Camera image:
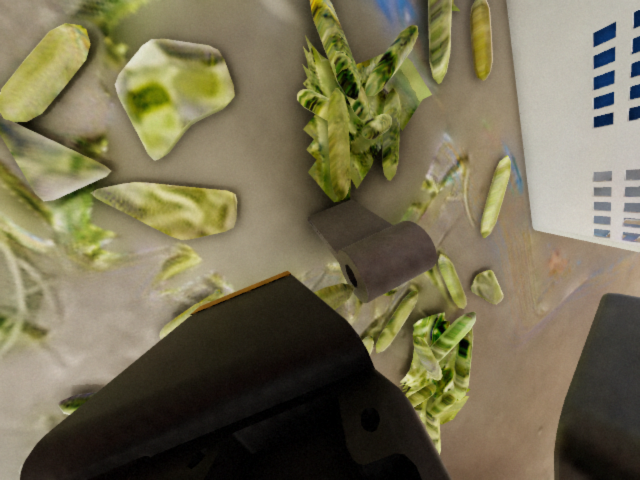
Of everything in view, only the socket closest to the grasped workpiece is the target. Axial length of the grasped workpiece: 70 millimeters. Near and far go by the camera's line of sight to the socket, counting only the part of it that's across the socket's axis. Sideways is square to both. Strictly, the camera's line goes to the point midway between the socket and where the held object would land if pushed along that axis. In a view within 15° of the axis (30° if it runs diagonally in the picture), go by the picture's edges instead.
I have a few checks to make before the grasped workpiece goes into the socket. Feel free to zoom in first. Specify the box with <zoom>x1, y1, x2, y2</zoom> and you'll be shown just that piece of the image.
<zoom>310, 240, 410, 340</zoom>
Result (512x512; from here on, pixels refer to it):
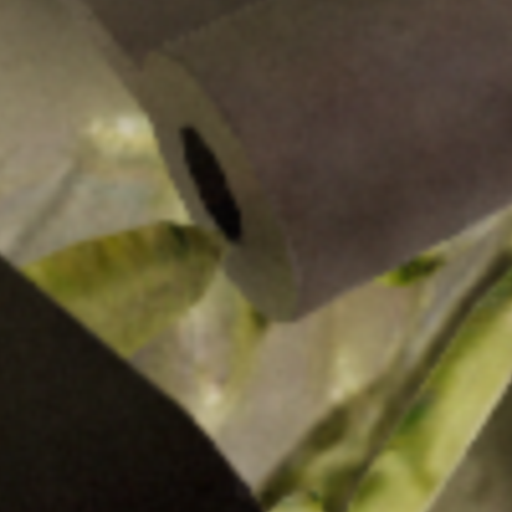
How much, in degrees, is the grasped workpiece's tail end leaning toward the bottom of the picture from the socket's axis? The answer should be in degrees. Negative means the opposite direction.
-1.1
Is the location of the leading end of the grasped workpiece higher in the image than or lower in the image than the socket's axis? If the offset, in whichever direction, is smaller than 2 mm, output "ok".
Lower
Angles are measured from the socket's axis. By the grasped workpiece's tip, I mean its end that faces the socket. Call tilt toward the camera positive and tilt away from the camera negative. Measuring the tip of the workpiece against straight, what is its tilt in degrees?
+4.6°
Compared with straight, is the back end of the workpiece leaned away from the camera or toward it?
Away from the camera
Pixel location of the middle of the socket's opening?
(211, 185)
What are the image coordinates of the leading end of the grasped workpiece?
(225, 239)
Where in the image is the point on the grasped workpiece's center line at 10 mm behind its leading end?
(137, 280)
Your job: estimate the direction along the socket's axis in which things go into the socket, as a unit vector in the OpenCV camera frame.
[0.90, -0.39, 0.20]
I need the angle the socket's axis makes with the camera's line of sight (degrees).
74.7 deg
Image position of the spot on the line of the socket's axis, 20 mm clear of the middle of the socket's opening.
(38, 271)
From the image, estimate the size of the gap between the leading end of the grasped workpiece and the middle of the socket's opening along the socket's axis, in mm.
1.2 mm
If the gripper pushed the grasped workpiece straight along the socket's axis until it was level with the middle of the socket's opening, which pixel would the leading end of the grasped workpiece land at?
(235, 234)
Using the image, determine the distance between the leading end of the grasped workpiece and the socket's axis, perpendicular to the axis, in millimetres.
5.4 mm
